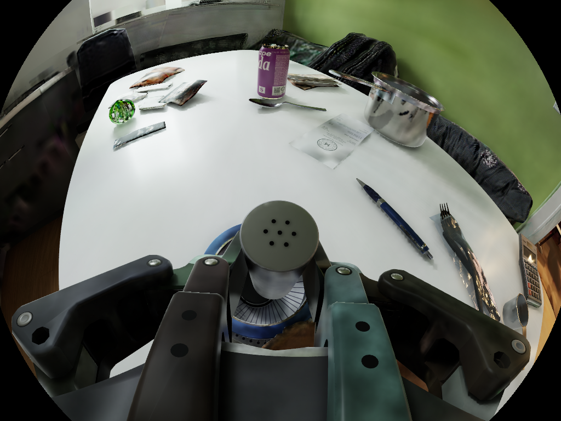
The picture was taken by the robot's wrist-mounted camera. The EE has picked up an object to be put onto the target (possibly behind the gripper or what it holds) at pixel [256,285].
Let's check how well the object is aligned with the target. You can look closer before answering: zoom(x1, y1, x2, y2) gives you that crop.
zoom(190, 160, 350, 320)
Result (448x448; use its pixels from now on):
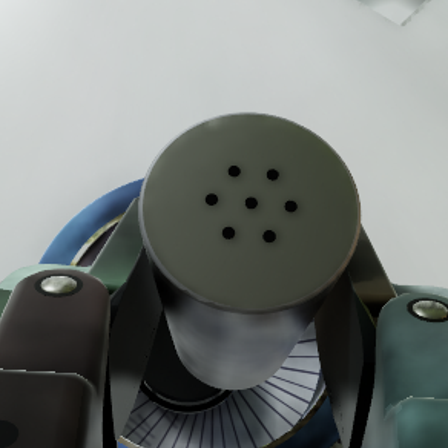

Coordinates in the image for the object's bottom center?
(232, 331)

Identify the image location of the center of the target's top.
(187, 351)

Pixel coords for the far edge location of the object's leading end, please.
(235, 276)

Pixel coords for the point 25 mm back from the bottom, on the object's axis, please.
(236, 306)

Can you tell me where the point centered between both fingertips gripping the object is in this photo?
(243, 251)

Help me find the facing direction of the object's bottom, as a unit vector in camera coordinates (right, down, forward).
[-0.07, 0.53, 0.84]

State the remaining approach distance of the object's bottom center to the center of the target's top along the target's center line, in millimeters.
12.6 mm

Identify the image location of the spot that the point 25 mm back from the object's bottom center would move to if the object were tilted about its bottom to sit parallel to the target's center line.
(239, 298)

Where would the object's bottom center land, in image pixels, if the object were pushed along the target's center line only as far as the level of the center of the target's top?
(230, 345)

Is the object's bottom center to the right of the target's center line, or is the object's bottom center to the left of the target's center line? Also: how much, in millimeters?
12.1 mm right

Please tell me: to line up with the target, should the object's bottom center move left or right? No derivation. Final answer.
left

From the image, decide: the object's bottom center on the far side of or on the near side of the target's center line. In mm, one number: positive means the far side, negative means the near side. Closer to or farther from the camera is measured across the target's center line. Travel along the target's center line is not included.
+2.7

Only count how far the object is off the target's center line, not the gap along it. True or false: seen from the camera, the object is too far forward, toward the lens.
False

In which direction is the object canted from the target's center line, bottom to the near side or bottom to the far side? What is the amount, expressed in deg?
5 degrees to the far side

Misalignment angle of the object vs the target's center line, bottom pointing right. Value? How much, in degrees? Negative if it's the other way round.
+1
